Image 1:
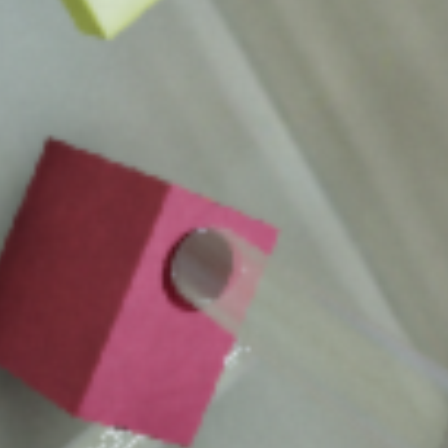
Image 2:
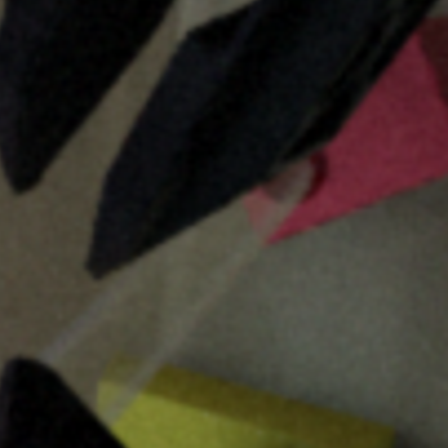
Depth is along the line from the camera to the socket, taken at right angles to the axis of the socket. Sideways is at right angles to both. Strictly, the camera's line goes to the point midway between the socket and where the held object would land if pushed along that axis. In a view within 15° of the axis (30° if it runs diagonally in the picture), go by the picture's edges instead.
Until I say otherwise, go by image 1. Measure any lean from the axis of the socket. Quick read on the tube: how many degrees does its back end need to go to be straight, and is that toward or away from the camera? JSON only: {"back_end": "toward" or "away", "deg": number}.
{"back_end": "away", "deg": 14}
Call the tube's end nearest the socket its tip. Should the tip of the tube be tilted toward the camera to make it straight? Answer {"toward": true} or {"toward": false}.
{"toward": true}
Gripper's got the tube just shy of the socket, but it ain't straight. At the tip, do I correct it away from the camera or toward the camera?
Toward
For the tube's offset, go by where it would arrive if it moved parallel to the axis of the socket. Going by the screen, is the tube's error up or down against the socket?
The error is up on the screen.
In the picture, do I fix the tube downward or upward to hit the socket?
Fix it downward in the picture.
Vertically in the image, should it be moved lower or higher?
Lower
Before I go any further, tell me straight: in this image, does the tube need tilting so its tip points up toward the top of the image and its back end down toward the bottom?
No
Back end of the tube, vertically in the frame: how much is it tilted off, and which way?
5°, down
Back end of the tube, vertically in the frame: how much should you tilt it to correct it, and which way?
5°, up
